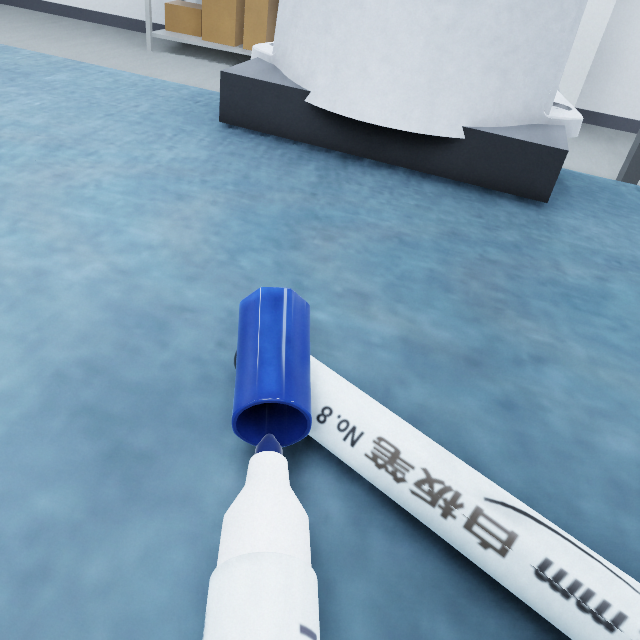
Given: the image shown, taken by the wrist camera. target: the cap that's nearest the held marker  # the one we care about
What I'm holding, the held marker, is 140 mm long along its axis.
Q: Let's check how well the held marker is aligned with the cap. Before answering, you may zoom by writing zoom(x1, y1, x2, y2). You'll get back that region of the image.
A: zoom(150, 320, 460, 630)
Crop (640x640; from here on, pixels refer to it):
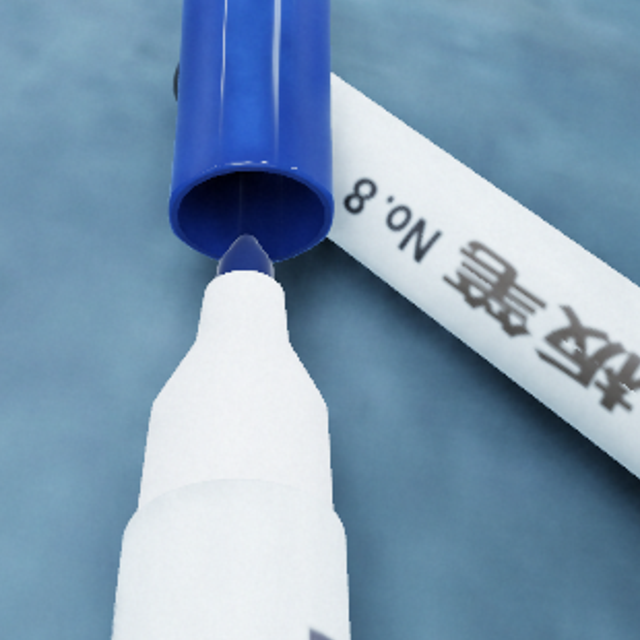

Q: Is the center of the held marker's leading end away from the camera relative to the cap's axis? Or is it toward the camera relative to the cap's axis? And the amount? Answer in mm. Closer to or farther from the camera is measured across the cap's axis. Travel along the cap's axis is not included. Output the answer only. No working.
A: toward, 2.0 mm

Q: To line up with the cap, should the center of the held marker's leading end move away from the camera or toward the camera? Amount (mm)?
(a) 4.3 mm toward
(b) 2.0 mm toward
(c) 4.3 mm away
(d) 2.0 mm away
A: d

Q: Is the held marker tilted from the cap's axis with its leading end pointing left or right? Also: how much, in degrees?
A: 0°

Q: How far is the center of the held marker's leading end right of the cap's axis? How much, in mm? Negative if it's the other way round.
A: -0.4
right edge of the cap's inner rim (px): (325, 218)

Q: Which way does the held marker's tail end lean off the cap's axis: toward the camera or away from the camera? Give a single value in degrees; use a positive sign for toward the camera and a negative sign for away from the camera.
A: 7
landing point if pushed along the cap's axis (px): (247, 203)
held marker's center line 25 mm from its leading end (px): (235, 523)
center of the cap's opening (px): (251, 217)
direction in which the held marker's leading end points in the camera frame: [-0.05, -0.58, 0.81]
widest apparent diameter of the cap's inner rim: 148 px
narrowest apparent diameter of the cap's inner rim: 89 px
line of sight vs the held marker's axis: 48°
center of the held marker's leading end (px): (246, 240)
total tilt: 7°
